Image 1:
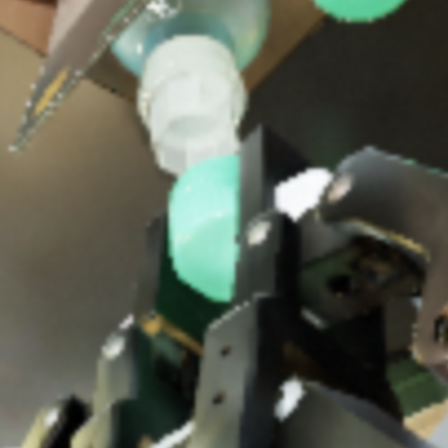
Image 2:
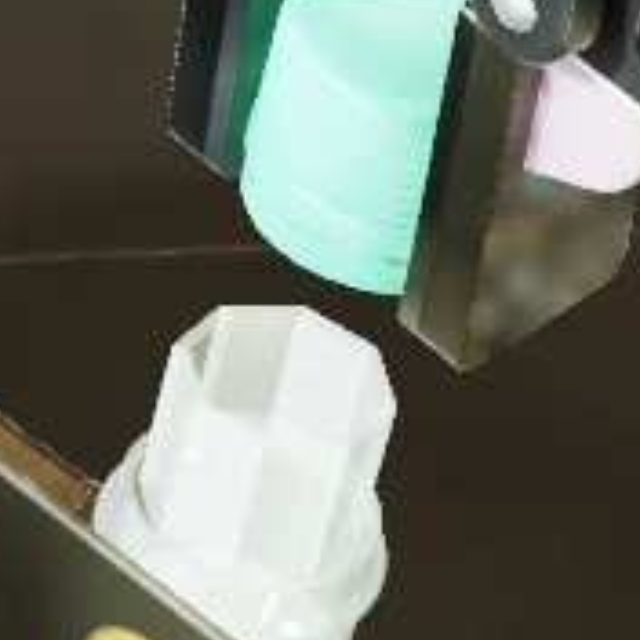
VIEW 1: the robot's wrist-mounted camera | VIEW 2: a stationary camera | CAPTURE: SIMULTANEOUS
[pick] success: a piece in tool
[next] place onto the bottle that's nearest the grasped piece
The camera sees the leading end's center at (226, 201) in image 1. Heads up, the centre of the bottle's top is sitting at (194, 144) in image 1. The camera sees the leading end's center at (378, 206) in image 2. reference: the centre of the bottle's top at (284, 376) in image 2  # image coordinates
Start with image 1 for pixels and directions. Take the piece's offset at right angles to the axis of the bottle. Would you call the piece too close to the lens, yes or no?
No

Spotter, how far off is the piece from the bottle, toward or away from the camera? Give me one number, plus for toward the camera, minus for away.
-5.5 mm
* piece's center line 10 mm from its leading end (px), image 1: (230, 229)
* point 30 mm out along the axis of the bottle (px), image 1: (200, 225)
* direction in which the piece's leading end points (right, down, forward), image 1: [-0.05, -0.62, 0.78]
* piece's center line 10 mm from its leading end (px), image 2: (401, 117)
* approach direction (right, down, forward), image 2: [-0.24, 0.76, 0.60]
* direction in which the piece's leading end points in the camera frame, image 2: [-0.23, 0.77, 0.59]
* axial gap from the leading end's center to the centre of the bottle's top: 1.56 cm
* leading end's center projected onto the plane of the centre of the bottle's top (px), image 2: (342, 339)
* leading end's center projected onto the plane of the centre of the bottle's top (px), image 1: (222, 161)
